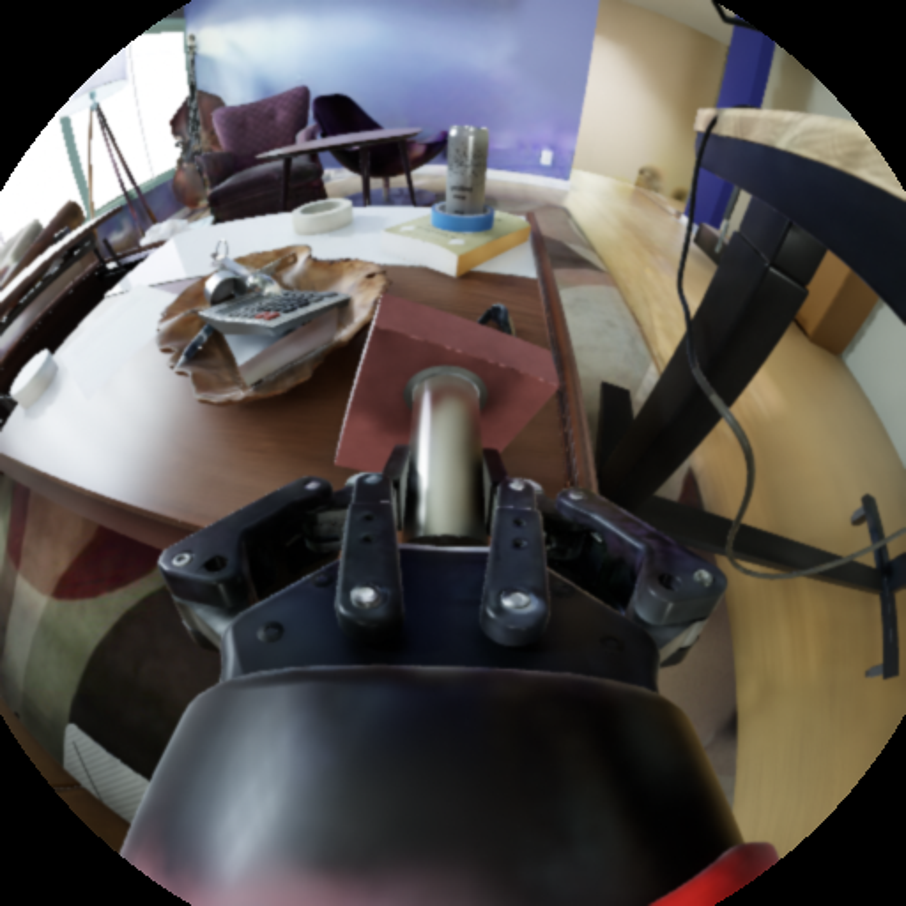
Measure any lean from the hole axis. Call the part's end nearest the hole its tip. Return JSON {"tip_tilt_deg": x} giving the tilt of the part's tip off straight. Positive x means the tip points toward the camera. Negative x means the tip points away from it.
{"tip_tilt_deg": -2}
